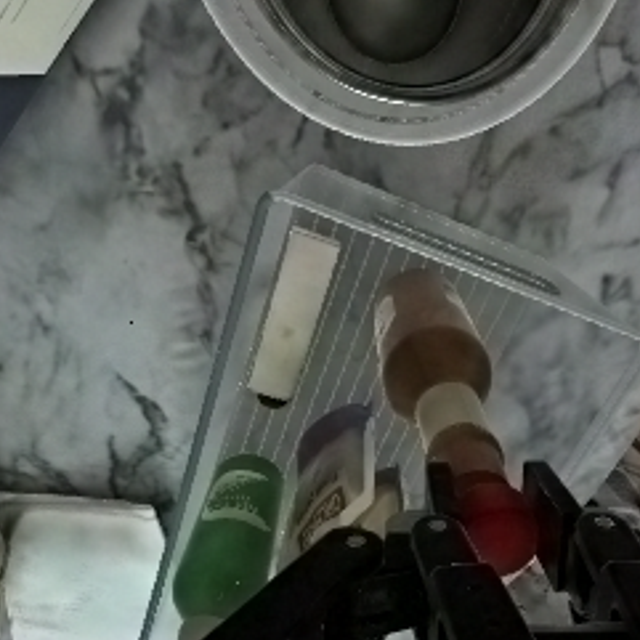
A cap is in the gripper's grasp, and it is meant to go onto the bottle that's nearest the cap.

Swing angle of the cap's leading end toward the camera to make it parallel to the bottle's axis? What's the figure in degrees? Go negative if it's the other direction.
2
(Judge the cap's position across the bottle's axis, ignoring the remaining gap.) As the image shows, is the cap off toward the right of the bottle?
Yes
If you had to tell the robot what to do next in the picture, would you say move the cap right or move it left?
I'd say move it left.
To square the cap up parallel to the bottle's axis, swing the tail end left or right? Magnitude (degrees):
right, 2 deg
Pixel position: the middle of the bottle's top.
[475, 500]
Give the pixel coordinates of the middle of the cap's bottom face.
[488, 517]
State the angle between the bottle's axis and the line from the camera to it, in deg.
41 deg
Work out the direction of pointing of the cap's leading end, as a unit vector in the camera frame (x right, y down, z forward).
[-0.02, -0.45, 0.89]
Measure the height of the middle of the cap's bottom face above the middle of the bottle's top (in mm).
6.4 mm
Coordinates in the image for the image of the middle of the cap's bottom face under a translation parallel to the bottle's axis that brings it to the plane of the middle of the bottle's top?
[484, 503]
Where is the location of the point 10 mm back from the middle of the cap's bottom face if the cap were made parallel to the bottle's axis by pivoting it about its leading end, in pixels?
[495, 541]
